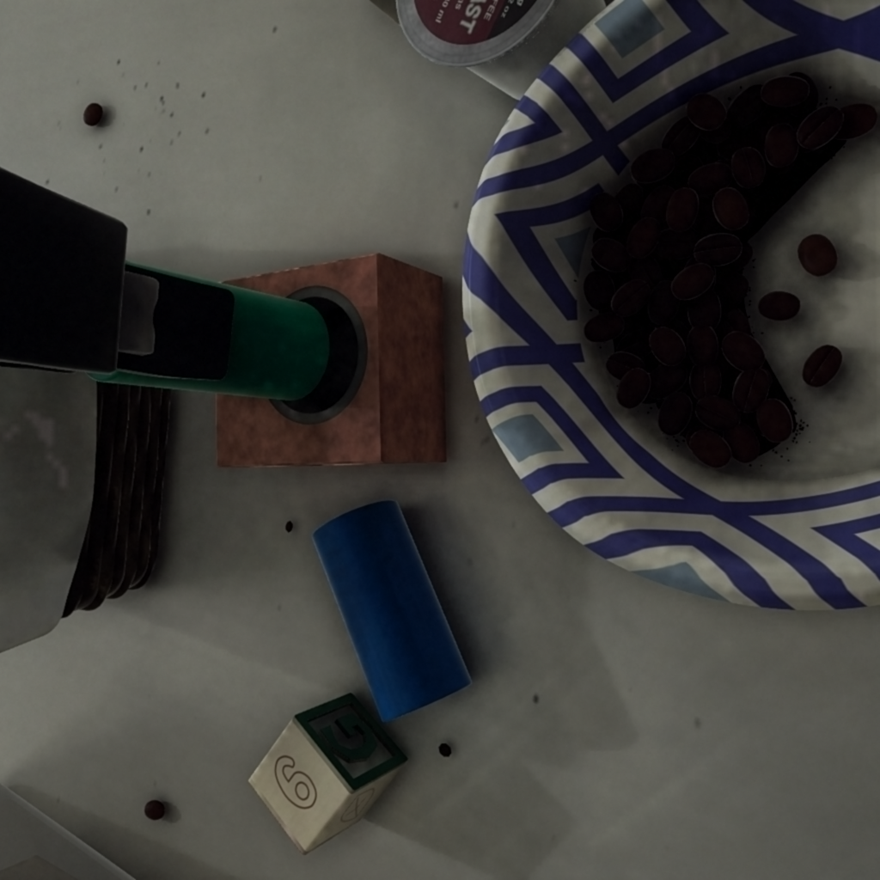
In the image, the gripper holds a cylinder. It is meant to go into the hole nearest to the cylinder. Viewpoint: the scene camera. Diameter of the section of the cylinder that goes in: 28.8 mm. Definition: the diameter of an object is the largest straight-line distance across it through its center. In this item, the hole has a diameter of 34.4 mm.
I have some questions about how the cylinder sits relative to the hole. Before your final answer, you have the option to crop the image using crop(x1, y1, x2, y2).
crop(210, 270, 410, 470)
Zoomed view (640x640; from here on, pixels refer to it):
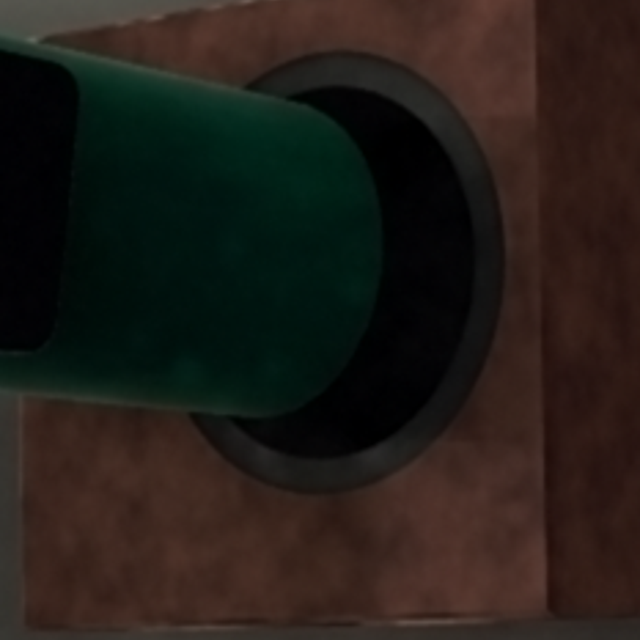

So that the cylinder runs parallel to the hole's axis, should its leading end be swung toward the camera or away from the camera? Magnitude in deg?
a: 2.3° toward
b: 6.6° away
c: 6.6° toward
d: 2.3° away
b

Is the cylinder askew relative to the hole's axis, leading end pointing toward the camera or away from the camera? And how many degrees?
6.6° toward

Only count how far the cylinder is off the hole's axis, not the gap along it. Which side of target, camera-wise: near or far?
Far.

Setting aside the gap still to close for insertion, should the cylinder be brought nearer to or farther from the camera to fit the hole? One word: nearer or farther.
nearer
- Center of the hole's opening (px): x=323, y=272
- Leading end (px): x=271, y=260
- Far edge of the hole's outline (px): x=183, y=249
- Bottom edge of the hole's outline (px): x=294, y=457
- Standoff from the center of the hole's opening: 4 mm
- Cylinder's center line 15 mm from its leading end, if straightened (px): x=157, y=241
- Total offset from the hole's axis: 3 mm
